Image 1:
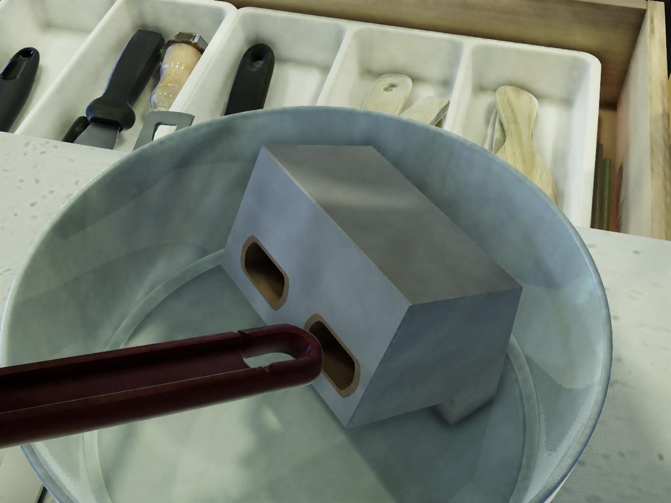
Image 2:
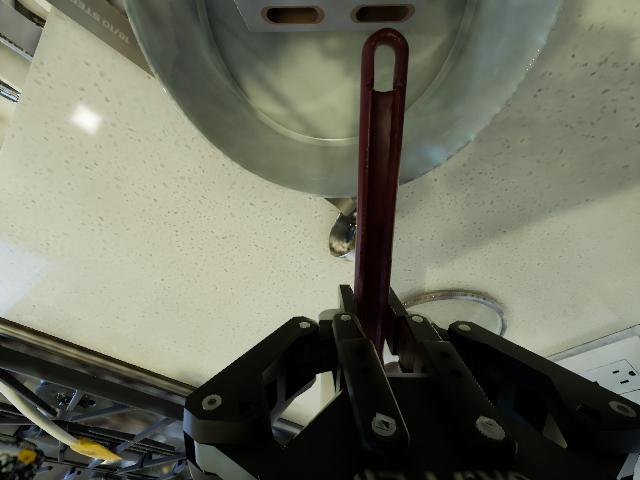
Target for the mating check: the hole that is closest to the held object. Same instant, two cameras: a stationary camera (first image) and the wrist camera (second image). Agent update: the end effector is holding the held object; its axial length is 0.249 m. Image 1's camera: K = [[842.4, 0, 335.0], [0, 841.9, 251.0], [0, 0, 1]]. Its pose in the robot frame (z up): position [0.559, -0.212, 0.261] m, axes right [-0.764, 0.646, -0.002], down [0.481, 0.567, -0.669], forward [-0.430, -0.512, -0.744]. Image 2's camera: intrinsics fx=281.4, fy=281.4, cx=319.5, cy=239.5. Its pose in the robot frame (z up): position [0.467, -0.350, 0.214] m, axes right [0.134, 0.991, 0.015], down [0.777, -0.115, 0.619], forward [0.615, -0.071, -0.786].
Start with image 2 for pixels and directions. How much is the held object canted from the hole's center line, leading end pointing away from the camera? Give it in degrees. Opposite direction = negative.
-1

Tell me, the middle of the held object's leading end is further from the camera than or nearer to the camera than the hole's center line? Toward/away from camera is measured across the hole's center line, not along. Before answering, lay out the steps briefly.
Image 2: leading end at (386, 29), hole at (381, 14)
Image 1: leading end at (317, 349), hole at (330, 355)
Let g be the gap along the axis, d the offset away from image 2's camera, and s the offset to the right in image 2
s ≈ 2.1 mm
In image 2 it looks 5.1 mm out along the axis: 0.9 g + 0.44 d = 5.1
In image 1 it looks -2.1 mm across the axis (down is positive): 0.78 d + 0.63 s = -2.1
Solving: g = 7.8 mm, d = -4.4 mm
Final answer: nearer

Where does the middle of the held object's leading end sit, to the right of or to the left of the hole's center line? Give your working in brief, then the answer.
Leading end at (386, 29), hole at (381, 14)
Gap along the axis ≈ 7.8 mm
Pushed straight in, it lands at (387, 7)
Its miss has a component of 5.1 px to the right
Scale that way ≈ 2.43 px/mm
Offset = 5.1 / 2.43 = 2.1 mm
Final answer: right

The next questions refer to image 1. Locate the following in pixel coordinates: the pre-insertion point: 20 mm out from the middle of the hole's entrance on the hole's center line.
(274, 365)

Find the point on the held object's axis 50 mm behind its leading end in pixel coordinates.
(155, 378)

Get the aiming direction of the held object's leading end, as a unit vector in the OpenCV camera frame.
[0.77, -0.07, 0.63]

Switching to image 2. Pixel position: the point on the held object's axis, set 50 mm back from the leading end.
(379, 152)

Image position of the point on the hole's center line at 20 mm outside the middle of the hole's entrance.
(380, 65)

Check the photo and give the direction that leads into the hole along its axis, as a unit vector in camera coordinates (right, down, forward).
[-0.01, -0.98, -0.21]

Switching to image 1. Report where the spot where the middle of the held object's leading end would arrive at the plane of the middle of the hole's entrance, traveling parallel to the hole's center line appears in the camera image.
(338, 345)
